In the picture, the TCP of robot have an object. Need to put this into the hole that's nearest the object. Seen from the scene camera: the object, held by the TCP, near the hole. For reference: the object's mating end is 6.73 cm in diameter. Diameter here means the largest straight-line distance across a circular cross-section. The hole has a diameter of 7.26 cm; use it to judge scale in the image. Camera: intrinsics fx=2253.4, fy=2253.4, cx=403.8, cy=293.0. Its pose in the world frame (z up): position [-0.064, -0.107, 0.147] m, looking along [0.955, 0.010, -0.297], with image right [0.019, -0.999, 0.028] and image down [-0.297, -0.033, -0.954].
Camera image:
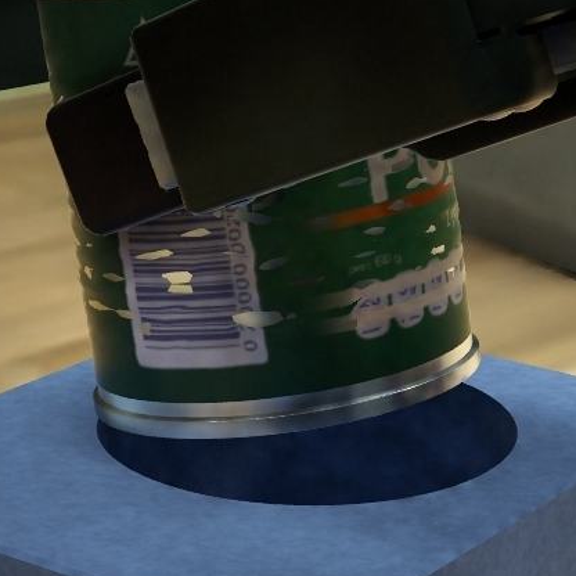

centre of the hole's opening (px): [308, 424]
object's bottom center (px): [288, 381]
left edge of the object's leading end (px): [96, 406]
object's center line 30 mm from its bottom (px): [265, 213]
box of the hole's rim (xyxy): [97, 356, 517, 505]
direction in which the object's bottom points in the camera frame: [0.12, 0.97, 0.21]
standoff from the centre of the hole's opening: 7 mm
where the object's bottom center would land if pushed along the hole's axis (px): [288, 416]
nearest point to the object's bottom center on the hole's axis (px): [308, 388]
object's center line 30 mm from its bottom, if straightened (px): [290, 215]
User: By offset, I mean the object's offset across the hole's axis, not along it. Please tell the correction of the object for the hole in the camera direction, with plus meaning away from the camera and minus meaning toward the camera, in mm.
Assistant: -3 mm
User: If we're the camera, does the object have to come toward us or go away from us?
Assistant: toward us
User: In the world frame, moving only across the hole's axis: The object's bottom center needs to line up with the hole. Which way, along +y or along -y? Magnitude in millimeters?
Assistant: -y, 4 mm
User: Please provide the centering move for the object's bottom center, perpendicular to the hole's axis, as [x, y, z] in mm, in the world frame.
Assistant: [-3.3, -3.7, 0.0]
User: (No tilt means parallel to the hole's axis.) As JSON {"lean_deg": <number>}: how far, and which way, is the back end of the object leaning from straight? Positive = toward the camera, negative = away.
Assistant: {"lean_deg": -5.4}
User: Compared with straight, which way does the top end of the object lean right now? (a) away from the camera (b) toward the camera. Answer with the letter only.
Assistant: a
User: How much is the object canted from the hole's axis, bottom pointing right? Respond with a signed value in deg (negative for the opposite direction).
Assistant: 8.3
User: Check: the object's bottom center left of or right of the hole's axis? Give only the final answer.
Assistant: left
